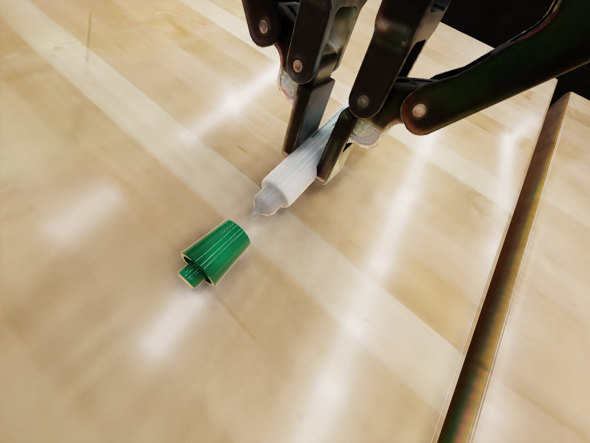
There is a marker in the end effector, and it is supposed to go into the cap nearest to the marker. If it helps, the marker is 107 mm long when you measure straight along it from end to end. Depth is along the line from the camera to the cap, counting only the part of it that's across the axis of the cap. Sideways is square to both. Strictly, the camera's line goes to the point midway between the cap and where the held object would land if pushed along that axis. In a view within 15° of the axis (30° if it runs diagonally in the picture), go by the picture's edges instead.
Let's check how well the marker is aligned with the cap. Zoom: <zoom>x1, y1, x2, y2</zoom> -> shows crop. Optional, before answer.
<zoom>200, 160, 320, 280</zoom>
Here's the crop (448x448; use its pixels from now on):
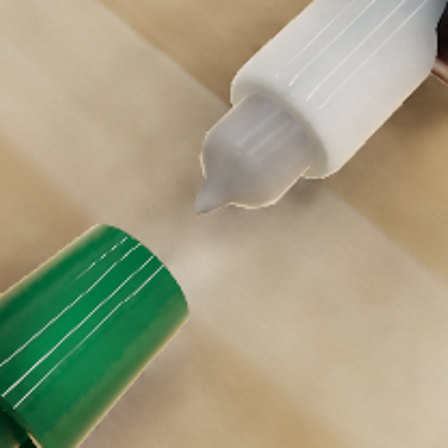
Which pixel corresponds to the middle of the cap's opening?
(141, 273)
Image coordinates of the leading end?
(196, 212)
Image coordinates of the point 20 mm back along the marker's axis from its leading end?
(302, 107)
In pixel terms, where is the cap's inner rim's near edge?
(157, 259)
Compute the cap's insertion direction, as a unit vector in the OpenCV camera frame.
[-0.59, 0.63, -0.51]
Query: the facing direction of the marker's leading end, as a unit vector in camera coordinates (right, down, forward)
[-0.61, 0.68, -0.41]
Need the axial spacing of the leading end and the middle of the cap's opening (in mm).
10
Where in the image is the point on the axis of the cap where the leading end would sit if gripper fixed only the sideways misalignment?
(197, 221)
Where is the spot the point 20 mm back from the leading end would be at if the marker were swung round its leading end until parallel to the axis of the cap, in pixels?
(300, 117)
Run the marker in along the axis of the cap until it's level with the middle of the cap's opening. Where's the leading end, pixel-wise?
(138, 265)
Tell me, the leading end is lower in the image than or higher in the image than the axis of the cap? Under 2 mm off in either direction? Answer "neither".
neither
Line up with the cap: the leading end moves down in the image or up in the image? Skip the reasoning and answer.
Down
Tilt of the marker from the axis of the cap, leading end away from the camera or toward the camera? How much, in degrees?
6° away
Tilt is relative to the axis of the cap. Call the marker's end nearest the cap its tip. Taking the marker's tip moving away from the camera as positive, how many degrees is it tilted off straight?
6°
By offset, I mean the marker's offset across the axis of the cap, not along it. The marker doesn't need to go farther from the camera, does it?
Yes, it does.
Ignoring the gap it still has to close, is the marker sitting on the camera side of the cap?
Yes
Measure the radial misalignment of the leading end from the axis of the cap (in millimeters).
2
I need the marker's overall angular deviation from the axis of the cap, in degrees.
7
